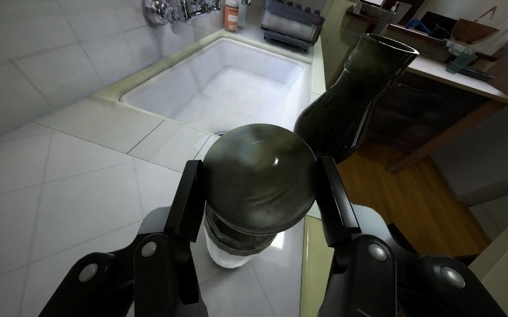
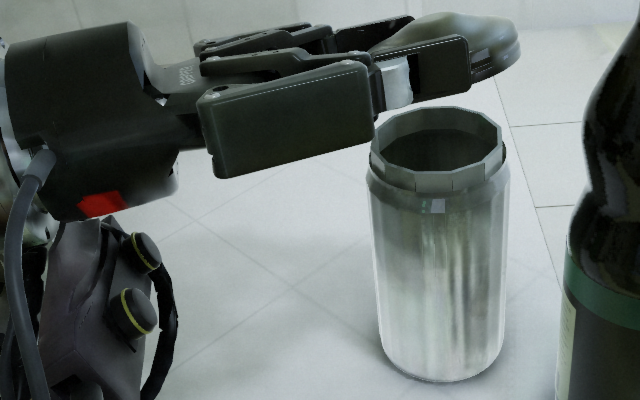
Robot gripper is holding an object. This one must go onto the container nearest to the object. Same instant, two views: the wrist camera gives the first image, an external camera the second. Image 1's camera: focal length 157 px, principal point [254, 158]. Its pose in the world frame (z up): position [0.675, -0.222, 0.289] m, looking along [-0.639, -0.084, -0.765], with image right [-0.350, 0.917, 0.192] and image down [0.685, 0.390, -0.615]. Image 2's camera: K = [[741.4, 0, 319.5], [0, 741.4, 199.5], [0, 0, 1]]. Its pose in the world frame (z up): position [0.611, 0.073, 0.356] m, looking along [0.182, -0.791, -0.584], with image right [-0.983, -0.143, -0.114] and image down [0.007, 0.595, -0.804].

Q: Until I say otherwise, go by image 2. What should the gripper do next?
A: Swing the object's back end 10 degrees right and 11 degrees toward the camera, pivoting on its leading end. Shift the object 3.3 mm left and 1.3 mm away from the camera. Then guide it straight on.
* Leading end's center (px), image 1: [259, 175]
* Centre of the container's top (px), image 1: [246, 202]
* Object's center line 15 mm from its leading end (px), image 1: [259, 163]
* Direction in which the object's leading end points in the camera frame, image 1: [0.05, 0.54, 0.84]
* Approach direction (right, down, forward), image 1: [-0.19, 0.62, 0.76]
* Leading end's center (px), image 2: [441, 69]
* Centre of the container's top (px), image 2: [435, 137]
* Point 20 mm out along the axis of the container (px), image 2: [434, 98]
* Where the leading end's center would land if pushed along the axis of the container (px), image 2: [442, 138]
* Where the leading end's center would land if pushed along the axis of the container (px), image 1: [249, 199]
